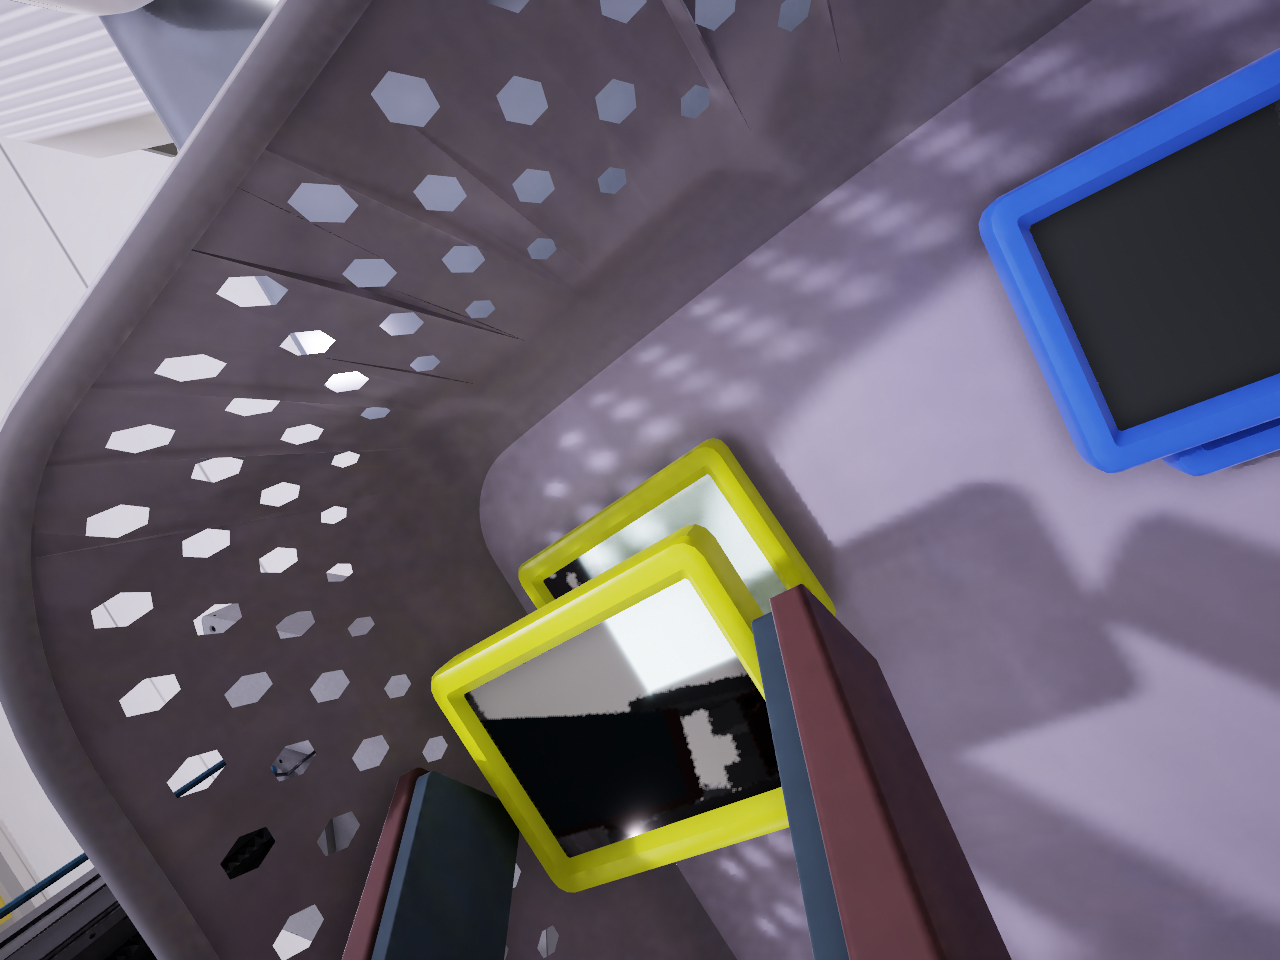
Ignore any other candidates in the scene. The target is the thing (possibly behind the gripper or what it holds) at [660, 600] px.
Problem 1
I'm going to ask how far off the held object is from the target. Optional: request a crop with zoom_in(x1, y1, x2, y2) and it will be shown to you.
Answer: zoom_in(440, 320, 1080, 960)
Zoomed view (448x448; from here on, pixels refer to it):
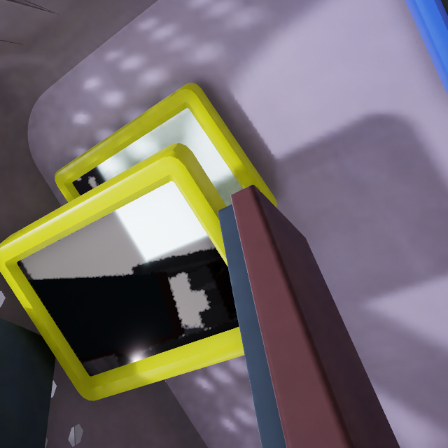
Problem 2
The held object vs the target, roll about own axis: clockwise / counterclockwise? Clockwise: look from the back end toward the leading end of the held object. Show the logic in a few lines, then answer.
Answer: Across its leading end, its midline runs from [85, 192] to [187, 352]
Matched to the target, that would run from [82, 194] to [190, 351]
So it's rolled about 2° clockwise
Answer: Clockwise
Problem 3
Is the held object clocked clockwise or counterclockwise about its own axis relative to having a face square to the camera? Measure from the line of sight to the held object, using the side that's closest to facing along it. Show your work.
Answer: Across its leading end, its midline runs from [85, 192] to [187, 352]
Square to the camera, that would run from [58, 221] to [220, 328]
So it's rolled about 29° clockwise
Answer: Clockwise
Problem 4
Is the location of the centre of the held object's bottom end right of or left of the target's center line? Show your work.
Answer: Leading end at [136, 272], target at [154, 196]
Gap along the axis ≈ 28.0 mm
Pushed straight on, it lands at [170, 216]
Its miss has a component of 16.0 px right
Scale that way ≈ 3.51 px/mm
Offset = 16.0 / 3.51 = 4.6 mm
Answer: Right
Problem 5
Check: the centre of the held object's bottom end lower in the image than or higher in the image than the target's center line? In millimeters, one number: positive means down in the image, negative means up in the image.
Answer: 5.4
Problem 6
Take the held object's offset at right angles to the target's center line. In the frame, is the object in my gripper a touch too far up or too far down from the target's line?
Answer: down
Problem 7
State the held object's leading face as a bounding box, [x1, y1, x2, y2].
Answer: [5, 136, 298, 381]
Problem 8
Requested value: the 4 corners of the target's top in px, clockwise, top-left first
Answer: [48, 177], [188, 82], [280, 218], [125, 291]
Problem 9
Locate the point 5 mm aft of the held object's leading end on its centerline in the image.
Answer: [128, 286]
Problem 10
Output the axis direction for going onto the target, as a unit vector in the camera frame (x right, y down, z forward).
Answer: [0.33, -0.22, 0.92]
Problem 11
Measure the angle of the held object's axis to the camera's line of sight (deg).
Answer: 39 degrees
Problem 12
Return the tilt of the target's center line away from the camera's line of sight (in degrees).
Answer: 29 degrees
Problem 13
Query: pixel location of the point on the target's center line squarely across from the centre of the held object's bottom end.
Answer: [116, 246]
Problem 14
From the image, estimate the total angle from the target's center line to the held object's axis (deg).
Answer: 0 degrees
